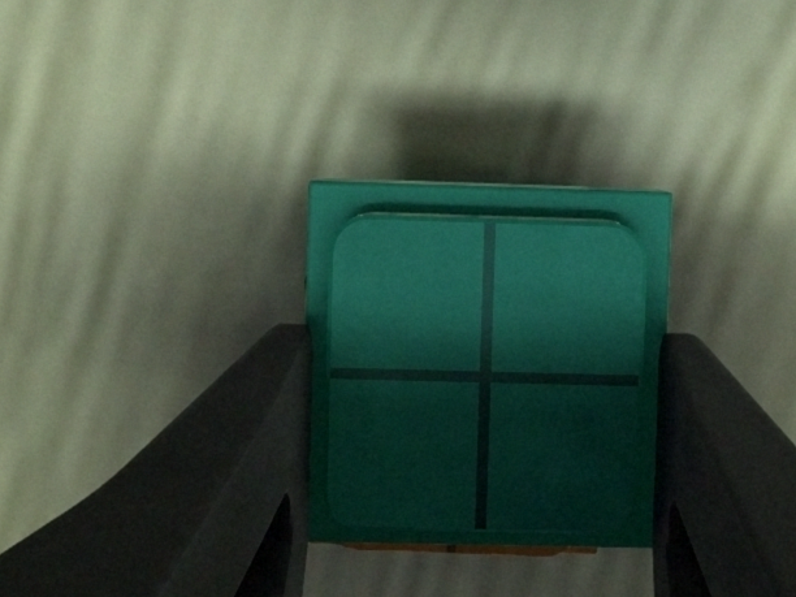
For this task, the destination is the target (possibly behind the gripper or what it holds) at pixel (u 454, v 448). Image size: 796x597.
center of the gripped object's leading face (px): [487, 351]
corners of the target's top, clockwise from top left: [320, 324], [594, 336], [577, 562], [323, 552]
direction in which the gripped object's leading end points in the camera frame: [-0.05, -0.05, 1.00]
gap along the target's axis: 0.0057 m
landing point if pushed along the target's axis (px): [489, 324]
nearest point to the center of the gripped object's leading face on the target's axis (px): [450, 479]

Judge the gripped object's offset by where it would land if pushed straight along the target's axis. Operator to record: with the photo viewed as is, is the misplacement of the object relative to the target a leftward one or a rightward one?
Rightward

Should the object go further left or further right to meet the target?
left

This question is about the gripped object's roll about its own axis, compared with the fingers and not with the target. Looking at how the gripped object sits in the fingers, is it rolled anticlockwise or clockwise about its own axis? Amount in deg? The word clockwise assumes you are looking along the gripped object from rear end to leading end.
0°

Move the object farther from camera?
Yes

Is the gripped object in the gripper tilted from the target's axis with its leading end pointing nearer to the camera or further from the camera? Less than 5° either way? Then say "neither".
further

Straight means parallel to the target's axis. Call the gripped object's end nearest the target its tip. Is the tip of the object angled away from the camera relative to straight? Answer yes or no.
yes

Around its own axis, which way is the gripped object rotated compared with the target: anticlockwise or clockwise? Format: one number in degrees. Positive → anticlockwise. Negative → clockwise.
1
